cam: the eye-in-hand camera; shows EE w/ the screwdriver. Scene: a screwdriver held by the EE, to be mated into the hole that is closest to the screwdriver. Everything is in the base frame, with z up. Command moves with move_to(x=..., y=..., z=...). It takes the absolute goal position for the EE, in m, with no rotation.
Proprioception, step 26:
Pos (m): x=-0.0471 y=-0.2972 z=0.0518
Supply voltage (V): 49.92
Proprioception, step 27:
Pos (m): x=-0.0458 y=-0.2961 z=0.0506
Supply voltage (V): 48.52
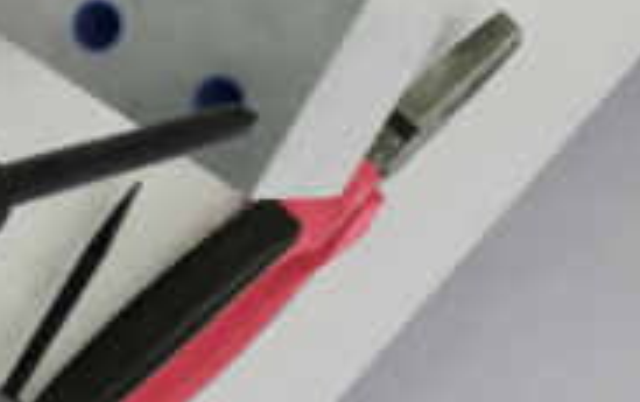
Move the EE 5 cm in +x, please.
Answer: move_to(x=0.0042, y=-0.2961, z=0.0506)
